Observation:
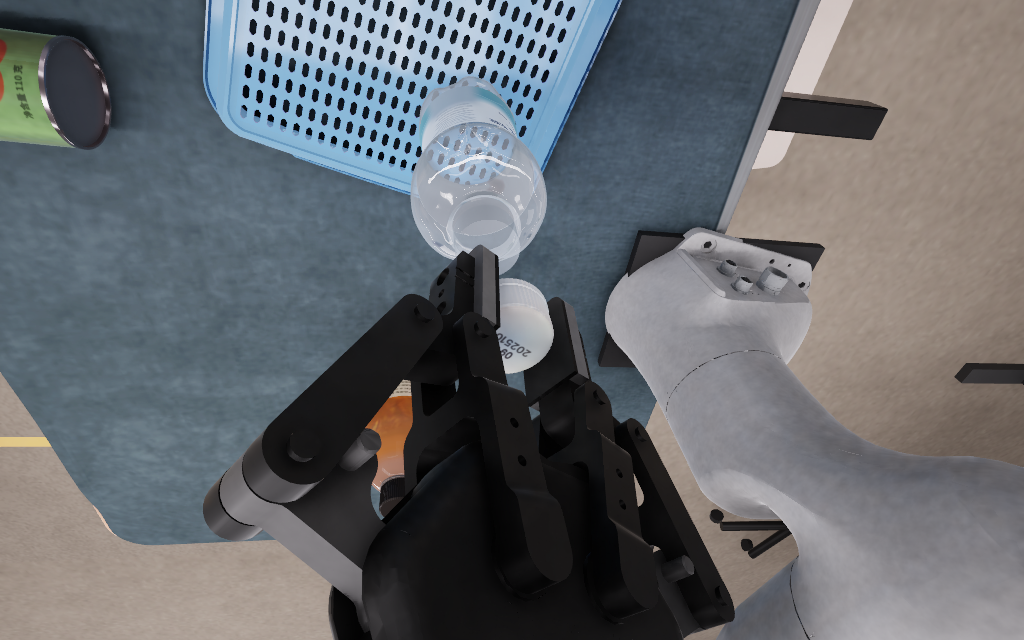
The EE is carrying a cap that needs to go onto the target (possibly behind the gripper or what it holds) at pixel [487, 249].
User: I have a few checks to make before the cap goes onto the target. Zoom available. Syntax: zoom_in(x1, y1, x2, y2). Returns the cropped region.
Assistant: zoom_in(410, 170, 620, 380)
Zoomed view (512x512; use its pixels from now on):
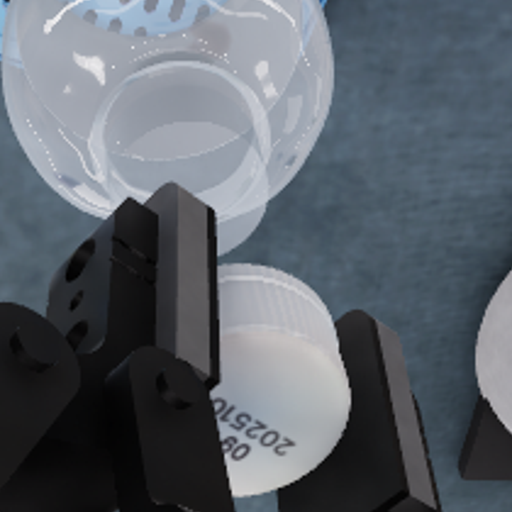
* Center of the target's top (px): [189, 194]
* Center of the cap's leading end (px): [230, 354]
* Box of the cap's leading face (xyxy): [123, 263, 335, 437]
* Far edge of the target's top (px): [201, 261]
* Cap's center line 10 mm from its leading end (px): [240, 396]
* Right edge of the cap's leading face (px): [335, 334]
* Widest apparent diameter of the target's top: 161 px
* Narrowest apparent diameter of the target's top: 140 px
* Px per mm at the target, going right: 6.4
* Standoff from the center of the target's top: 28.2 mm
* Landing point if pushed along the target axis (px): [211, 250]
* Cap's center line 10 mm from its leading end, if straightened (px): [238, 398]
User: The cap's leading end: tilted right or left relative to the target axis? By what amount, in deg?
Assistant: 2° left
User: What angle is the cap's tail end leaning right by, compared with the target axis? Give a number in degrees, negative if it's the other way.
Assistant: +2
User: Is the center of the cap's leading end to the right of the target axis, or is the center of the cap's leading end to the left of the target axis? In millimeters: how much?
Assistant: 1.9 mm right
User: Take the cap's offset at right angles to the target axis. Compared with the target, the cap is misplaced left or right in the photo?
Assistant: Right
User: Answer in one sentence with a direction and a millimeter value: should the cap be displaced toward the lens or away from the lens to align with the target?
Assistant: It should be displaced 10.8 mm toward the lens.
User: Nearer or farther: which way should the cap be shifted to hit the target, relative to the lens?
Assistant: Nearer
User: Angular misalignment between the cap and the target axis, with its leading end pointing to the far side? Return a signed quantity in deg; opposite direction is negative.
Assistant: +1
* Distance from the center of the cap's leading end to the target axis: 11.0 mm
